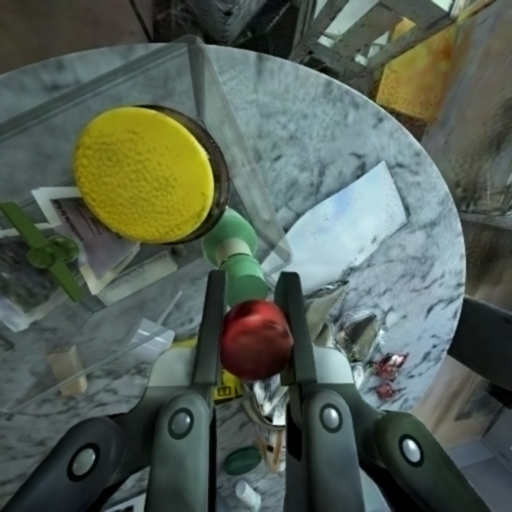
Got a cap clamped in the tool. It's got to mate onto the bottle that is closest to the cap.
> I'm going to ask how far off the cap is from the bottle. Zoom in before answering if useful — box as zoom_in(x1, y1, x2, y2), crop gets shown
zoom_in(160, 230, 320, 390)
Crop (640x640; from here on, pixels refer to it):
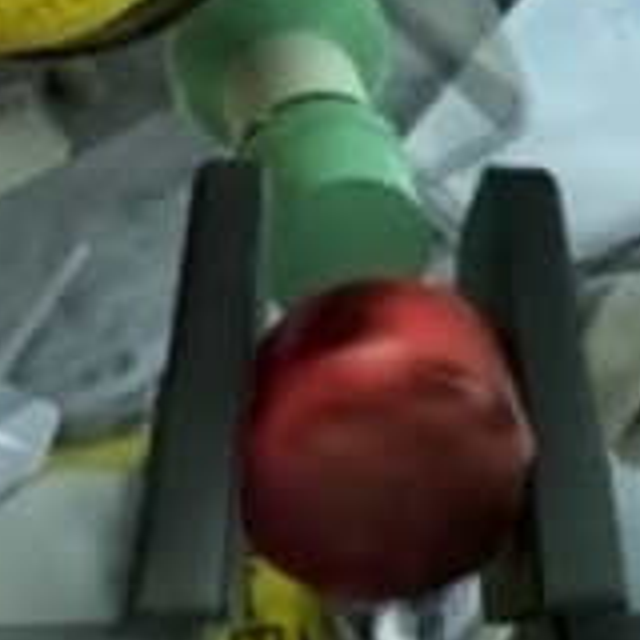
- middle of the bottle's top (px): x=349, y=257
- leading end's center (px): x=377, y=385
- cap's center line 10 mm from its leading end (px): x=381, y=469
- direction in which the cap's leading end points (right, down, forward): [-0.04, -0.35, 0.94]
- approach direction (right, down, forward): [-0.22, -0.34, 0.91]
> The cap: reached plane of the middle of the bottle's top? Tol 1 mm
no
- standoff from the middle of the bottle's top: 24.9 mm
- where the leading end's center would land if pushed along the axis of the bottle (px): x=333, y=249
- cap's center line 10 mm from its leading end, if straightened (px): x=404, y=467
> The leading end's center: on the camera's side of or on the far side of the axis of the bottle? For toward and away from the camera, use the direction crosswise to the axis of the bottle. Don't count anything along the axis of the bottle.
camera's side
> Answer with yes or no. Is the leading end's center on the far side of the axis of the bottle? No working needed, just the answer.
no
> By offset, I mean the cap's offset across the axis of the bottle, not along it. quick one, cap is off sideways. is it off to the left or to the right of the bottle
to the left
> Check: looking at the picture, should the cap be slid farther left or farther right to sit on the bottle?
Farther right
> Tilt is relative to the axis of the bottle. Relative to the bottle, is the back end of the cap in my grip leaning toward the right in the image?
No
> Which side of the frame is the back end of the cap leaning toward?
Left
